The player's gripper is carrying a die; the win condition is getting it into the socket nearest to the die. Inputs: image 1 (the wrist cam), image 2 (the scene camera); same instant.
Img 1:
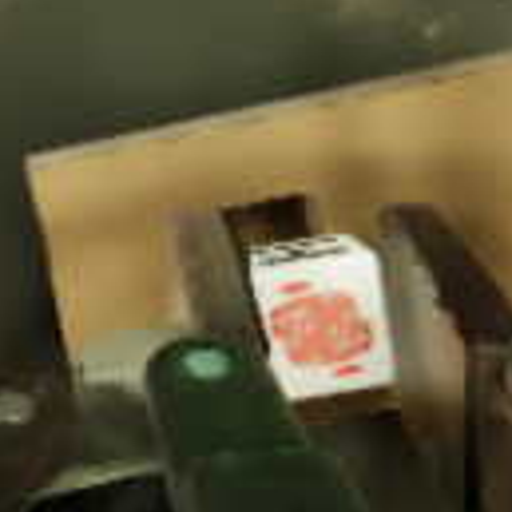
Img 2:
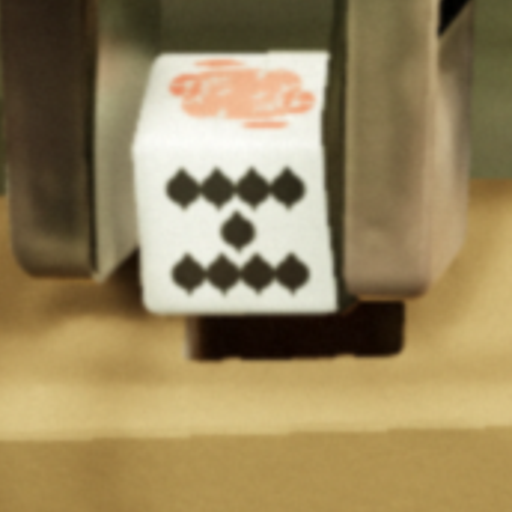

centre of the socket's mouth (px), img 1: (260,270)
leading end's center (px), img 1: (297,302)
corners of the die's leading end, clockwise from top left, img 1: (225,251), (349,229), (368,353), (246,374)
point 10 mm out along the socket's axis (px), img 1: (274,287)
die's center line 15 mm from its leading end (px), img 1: (321,328)
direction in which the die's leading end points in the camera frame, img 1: [-0.04, -0.08, 1.00]
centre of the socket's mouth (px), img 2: (296,306)
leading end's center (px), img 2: (251,269)
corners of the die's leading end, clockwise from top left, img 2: (164,222), (356,220), (343,319), (142,321)
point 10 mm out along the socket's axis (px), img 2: (288,193)
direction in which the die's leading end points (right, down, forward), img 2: [0.06, 0.85, 0.53]
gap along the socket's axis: 1 mm
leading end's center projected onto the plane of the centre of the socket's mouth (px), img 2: (252,278)
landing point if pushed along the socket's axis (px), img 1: (296,300)
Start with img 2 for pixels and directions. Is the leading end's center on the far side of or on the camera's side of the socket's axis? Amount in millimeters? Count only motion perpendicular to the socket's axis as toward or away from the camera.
far side, 5 mm
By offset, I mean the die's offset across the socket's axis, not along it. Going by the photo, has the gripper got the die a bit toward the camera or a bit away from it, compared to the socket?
A bit away from the camera, 5 mm.
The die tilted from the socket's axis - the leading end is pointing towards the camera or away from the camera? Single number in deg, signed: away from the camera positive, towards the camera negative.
1
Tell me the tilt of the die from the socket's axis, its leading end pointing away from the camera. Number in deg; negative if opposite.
1
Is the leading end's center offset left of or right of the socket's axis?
left
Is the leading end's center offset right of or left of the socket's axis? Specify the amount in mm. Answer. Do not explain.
left, 3 mm
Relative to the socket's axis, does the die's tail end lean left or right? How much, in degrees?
0 degrees
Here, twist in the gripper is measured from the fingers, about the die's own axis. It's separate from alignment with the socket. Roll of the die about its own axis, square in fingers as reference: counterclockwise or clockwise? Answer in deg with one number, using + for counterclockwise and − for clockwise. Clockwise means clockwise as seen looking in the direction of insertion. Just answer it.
8
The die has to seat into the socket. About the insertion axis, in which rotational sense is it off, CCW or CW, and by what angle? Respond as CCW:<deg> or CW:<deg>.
CW:3
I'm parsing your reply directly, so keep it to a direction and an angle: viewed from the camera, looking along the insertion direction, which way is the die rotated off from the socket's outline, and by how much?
clockwise 3°
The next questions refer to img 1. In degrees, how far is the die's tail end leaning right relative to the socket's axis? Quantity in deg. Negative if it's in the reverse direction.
0
